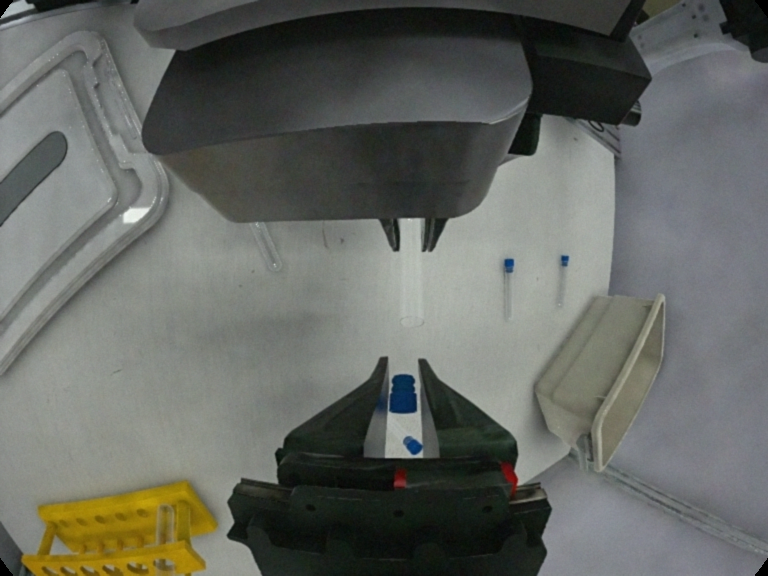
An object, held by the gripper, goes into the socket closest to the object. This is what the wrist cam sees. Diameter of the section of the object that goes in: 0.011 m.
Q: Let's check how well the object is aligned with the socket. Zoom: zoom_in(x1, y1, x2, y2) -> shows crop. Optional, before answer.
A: zoom_in(320, 310, 470, 460)
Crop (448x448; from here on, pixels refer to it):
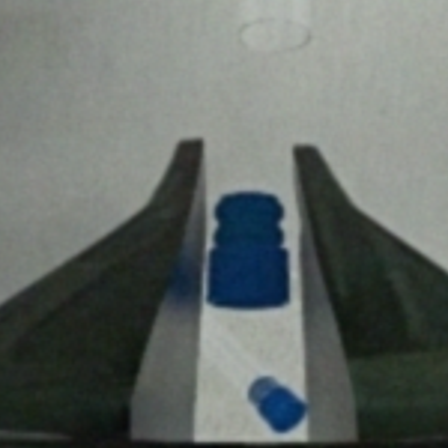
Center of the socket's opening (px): [274, 36]
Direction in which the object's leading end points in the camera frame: [0.03, -0.86, 0.51]
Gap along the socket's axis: 26.4 mm
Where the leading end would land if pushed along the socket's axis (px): [250, 48]

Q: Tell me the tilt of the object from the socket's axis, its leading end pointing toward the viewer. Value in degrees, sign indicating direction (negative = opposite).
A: 2

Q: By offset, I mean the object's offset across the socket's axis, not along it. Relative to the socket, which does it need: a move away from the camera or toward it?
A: toward

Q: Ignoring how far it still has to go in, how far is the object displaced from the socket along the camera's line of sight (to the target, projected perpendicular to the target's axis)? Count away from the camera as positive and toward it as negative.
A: +4.5 mm

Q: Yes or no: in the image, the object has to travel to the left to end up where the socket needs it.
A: No
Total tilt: 2°
